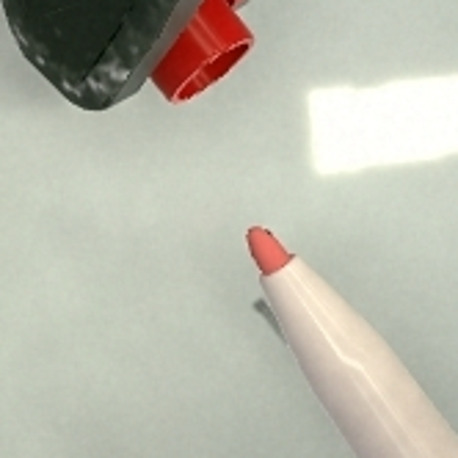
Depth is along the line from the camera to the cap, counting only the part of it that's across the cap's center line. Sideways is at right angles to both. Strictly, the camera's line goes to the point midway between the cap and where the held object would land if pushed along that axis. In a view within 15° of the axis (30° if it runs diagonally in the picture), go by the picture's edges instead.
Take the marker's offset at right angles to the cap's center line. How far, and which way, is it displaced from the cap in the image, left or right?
6 mm left
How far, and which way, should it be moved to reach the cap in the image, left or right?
6 mm right
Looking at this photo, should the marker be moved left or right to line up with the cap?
It should be moved right.
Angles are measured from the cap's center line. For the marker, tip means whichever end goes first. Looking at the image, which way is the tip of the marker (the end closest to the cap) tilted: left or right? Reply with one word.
right
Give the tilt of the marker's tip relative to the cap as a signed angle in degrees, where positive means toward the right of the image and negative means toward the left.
+3°
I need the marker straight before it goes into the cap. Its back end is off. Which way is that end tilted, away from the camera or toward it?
Away from the camera.
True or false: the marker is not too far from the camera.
True
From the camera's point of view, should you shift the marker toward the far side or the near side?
The far side
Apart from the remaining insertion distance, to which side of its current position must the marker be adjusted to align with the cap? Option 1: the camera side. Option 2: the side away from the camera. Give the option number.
2
